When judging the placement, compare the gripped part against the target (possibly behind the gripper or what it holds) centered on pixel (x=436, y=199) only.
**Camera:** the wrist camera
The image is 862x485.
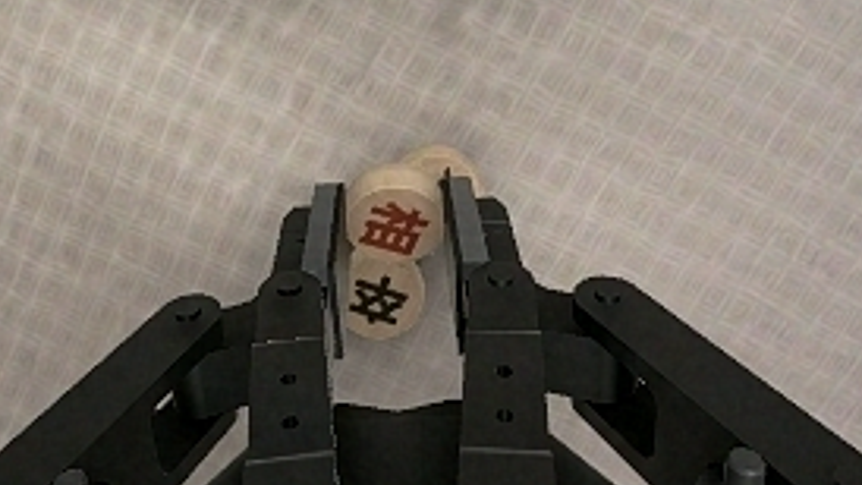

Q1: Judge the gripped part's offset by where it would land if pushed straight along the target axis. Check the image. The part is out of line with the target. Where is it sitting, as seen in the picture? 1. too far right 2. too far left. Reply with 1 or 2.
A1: 2
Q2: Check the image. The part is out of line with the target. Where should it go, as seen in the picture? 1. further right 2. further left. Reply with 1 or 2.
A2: 1
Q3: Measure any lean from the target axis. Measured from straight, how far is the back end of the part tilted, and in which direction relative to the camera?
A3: 18.6°, away from the camera
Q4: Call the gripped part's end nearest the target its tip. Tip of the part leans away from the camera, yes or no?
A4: No
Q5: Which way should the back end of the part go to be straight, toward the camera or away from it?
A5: Toward the camera, by 18.6°.
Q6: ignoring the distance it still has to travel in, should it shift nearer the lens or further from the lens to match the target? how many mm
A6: further from the lens, 4.9 mm
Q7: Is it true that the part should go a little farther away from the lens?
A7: Yes
